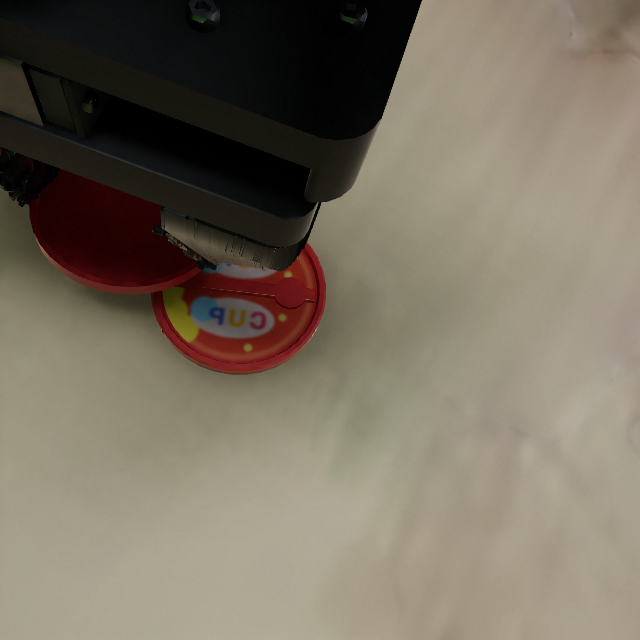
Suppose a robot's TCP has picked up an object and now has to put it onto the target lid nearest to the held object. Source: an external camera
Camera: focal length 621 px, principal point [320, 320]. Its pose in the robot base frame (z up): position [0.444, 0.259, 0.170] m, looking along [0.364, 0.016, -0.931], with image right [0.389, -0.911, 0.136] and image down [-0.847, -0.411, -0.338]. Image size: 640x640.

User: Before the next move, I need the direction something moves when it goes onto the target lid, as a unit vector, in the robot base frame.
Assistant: [0.00, 0.00, -1.00]
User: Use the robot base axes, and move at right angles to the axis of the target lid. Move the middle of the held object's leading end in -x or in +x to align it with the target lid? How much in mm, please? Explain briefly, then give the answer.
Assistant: Move right ≈ 26.2 mm, along [0.56, -0.83, 0.00]
Move away from the camera ≈ -19.3 mm, along [0.83, 0.56, 0.00]
x: 26.2 × 0.56 + -19.3 × 0.83 = -1.3 mm
Answer: -x, 1.3 mm
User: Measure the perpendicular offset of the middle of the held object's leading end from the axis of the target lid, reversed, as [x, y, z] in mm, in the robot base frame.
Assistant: [-1.2, -32.6, 0.0]
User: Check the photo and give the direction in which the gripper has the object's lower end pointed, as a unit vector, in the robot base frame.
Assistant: [-0.16, 0.00, -0.99]
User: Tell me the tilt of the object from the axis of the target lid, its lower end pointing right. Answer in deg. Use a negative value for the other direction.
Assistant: -5
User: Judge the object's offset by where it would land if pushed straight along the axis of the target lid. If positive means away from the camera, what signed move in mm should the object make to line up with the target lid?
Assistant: -19.3 mm
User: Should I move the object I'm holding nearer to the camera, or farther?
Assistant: I should move it nearer.
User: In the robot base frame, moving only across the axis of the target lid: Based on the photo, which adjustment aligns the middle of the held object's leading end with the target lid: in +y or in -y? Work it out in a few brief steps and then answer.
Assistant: Move right ≈ 26.2 mm, along [0.56, -0.83, 0.00]
Move away from the camera ≈ -19.3 mm, along [0.83, 0.56, 0.00]
y: 26.2 × -0.83 + -19.3 × 0.56 = -32.6 mm
Answer: -y
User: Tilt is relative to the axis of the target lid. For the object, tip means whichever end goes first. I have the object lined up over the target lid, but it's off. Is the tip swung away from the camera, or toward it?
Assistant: Toward the camera.
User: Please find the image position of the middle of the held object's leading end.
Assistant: [133, 215]
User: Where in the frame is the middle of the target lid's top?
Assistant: [240, 286]
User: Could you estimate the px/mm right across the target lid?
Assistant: 3.5
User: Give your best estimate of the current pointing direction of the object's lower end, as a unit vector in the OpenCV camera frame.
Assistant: [-0.19, 0.47, 0.86]
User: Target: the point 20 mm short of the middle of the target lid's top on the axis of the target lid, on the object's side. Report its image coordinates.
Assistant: [241, 255]
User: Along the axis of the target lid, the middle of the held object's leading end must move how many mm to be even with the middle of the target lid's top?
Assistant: 12.0 mm
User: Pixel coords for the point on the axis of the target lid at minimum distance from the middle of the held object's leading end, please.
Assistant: [240, 268]
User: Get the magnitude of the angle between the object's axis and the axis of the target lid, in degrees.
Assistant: 9°
